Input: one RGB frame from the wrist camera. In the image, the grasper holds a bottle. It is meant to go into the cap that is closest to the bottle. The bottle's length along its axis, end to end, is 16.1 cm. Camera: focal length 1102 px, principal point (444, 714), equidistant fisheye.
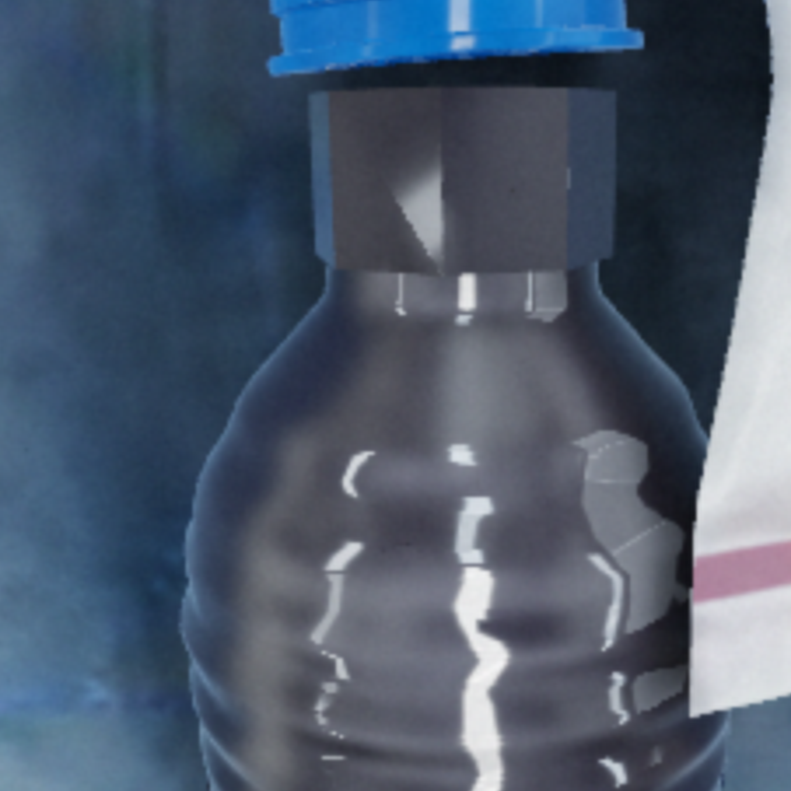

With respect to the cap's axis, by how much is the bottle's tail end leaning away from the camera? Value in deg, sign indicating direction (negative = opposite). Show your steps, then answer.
Leading end at (460, 87)
50 mm back along its center line: (464, 607)
If it were straight, that would be at (498, 601)
The difference has a component of 5.0 px nearer to the camera
At about 4.62 px/mm, that's 5.0 / 4.62 = 1.1 mm
Its tail end leans asin(1.1 / 50) = 1° that way, so its leading end points further from the camera
Answer: -1

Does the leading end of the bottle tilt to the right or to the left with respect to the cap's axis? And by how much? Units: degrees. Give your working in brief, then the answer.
Leading end at (460, 87)
50 mm back along its center line: (464, 607)
If it were straight, that would be at (498, 601)
The difference has a component of 34.3 px to the left
At about 9.99 px/mm, that's 34.3 / 9.99 = 3.4 mm
Its tail end leans asin(3.4 / 50) = 4° that way, so its leading end points to the right
Answer: right, 4 degrees

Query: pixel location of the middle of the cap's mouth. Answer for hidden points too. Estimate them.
(455, 56)

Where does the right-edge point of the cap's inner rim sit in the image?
(599, 49)

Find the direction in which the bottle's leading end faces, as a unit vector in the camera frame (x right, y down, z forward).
[-0.01, -0.85, -0.53]

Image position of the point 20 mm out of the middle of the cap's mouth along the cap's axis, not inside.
(473, 269)

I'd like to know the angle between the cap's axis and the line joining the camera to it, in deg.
89 degrees

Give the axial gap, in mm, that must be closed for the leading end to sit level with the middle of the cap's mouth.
2.9 mm

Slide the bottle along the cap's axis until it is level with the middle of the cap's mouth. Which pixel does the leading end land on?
(457, 55)

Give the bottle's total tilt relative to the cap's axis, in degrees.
4 degrees
